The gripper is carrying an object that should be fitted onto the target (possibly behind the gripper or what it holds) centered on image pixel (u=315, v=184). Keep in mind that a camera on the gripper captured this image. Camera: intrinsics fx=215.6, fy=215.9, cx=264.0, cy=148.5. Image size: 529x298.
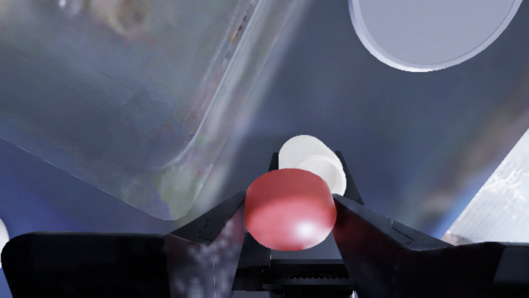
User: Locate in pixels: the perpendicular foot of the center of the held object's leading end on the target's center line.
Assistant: (322, 196)
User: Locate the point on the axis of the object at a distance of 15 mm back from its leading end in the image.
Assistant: (290, 226)
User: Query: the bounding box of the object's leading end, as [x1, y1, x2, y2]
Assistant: [245, 168, 330, 224]
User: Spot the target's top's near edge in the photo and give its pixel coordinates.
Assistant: (307, 156)
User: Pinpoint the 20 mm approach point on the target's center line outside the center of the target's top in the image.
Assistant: (323, 199)
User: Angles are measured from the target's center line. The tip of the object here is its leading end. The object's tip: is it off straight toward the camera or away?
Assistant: Toward, by 25°.
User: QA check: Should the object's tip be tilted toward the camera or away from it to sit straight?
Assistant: The tip should be tilted 25° away from the camera.
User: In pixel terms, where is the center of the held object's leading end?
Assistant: (287, 199)
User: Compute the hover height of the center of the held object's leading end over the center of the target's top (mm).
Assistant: 17.4 mm
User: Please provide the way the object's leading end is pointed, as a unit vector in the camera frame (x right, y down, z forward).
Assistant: [0.01, -0.59, 0.80]
